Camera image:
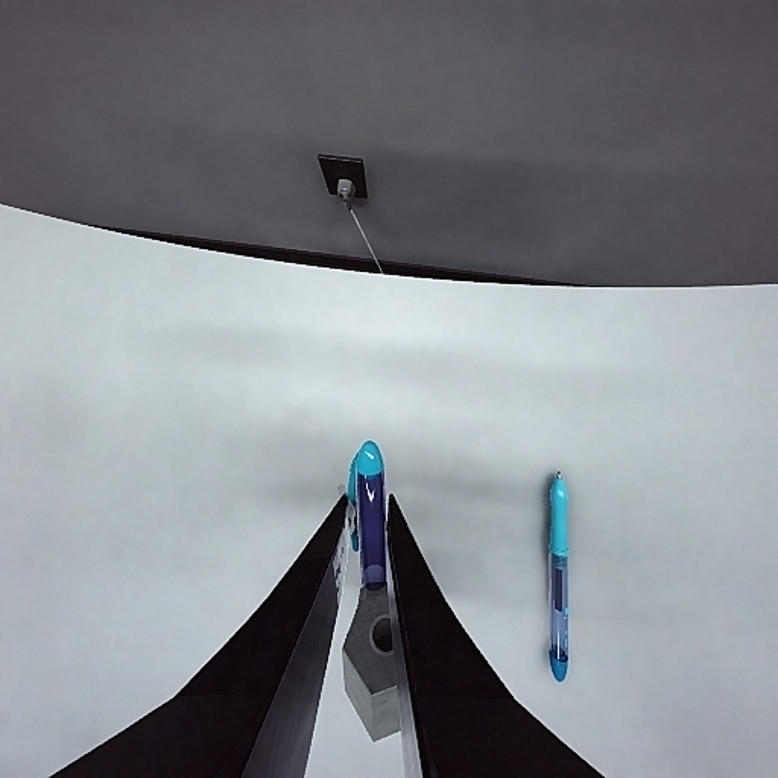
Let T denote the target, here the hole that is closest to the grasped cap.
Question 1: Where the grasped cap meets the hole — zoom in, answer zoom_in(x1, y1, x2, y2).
zoom_in(220, 400, 480, 660)
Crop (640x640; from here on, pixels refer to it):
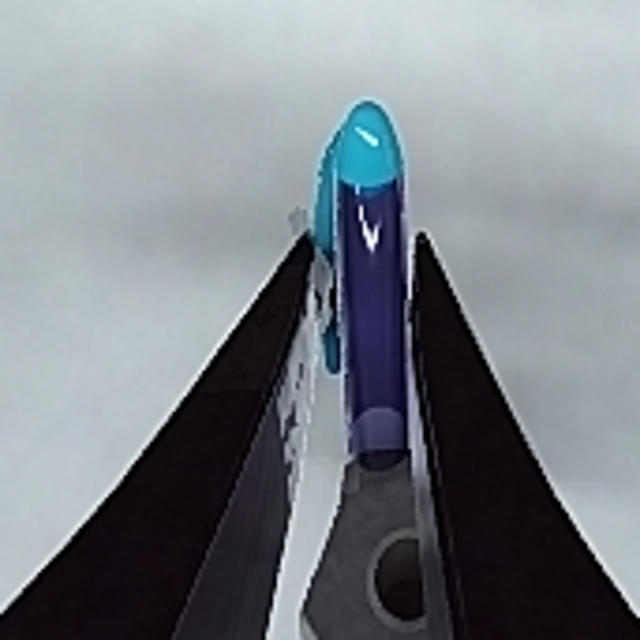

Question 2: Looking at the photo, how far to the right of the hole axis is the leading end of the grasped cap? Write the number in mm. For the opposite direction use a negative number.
-5

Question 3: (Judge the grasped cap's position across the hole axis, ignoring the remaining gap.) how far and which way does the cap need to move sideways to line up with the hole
5 mm right

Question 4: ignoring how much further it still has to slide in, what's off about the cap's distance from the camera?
it's too far

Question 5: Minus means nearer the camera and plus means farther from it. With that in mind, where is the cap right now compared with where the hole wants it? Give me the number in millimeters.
+2 mm

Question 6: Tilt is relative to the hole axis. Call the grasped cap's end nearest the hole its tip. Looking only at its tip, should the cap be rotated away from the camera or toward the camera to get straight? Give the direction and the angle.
Toward the camera, 4°
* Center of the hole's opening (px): (408, 576)
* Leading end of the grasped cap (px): (379, 436)
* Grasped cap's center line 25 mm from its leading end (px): (375, 326)
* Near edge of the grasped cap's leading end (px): (379, 472)
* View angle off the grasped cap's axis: 35°
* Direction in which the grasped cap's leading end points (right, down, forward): [0.01, 0.96, 0.28]
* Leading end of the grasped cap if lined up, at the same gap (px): (405, 444)
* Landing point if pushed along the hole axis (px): (383, 566)
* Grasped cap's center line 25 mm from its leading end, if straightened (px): (375, 317)
